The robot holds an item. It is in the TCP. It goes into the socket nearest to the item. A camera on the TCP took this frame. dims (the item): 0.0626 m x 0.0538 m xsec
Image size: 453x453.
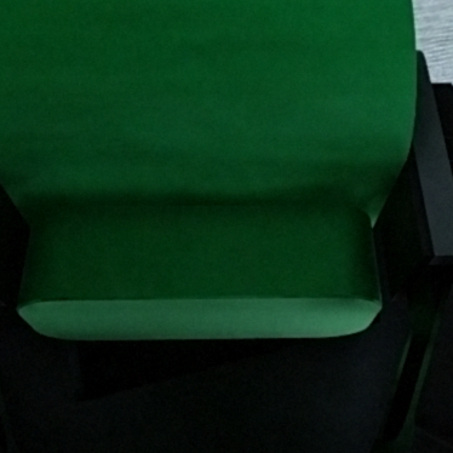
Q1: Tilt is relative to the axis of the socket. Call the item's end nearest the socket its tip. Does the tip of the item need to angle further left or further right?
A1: Further left
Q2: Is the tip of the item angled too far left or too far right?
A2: Too far right
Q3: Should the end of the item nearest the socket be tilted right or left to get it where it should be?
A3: left
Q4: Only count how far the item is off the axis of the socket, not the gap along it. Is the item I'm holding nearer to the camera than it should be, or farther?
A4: It's farther than it should be.
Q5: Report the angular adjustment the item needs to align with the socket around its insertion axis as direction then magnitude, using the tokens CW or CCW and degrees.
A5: CCW 13
